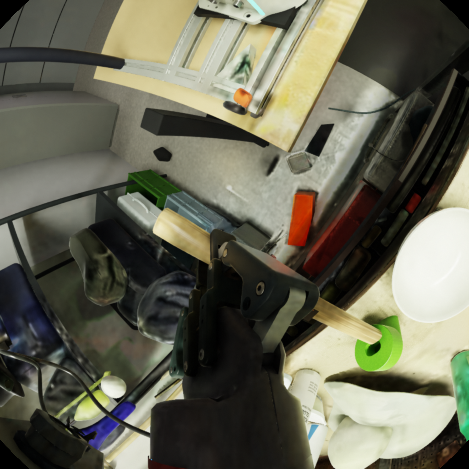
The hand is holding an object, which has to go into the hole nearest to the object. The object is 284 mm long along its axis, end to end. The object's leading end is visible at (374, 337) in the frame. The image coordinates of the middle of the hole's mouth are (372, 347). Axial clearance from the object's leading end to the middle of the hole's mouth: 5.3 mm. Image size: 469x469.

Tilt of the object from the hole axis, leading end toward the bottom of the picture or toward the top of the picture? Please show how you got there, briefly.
Leading end at (374, 337)
50 mm back along its center line: (354, 327)
If it were straight, that would be at (351, 333)
The difference has a component of 6.7 px toward the top of the picture
At about 0.86 px/mm, that's 6.7 / 0.86 = 7.8 mm
Its rear end leans asin(7.8 / 50) = 9° that way, so its leading end points toward the bottom of the picture
Final answer: down
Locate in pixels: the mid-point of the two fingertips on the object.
(215, 246)
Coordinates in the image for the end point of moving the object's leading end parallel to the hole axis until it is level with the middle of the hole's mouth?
(377, 337)
